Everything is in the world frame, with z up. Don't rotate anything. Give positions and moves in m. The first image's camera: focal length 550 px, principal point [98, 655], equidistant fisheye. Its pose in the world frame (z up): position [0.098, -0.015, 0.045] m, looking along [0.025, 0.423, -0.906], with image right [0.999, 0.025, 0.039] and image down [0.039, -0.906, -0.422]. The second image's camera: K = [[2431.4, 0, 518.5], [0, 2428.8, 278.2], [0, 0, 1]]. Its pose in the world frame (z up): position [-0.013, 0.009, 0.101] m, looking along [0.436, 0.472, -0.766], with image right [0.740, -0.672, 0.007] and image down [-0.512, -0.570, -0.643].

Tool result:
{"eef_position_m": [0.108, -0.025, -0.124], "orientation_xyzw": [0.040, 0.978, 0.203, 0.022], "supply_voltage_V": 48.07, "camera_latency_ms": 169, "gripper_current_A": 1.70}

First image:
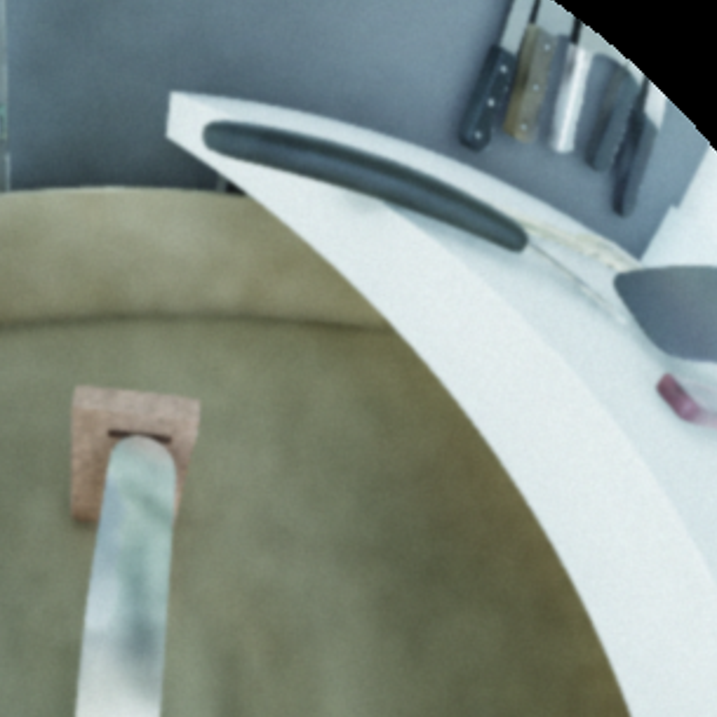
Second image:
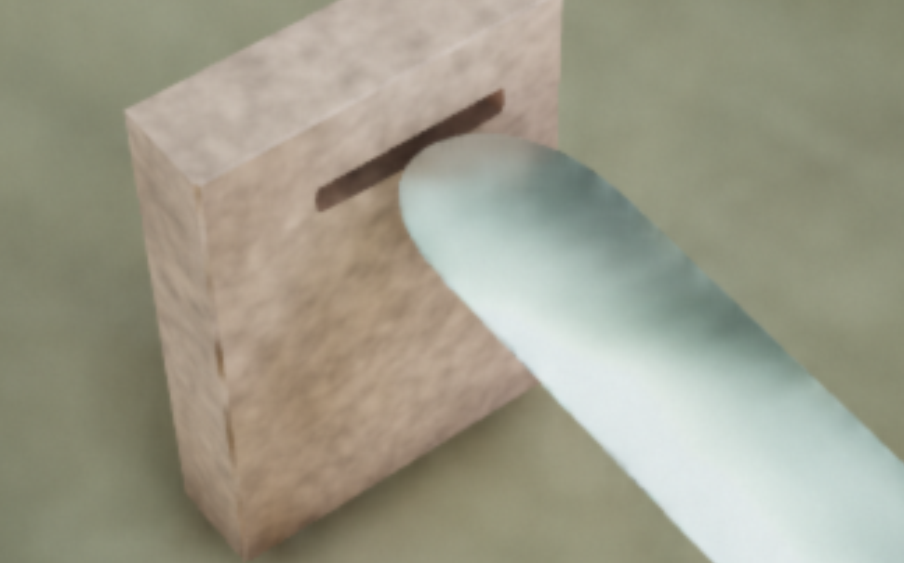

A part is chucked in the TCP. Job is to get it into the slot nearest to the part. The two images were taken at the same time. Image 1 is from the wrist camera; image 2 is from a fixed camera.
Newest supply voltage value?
48.07 V
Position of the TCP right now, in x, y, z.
[0.108, -0.025, -0.124]
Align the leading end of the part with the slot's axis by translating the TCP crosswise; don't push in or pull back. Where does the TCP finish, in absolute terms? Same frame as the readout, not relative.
[0.106, -0.025, -0.127]
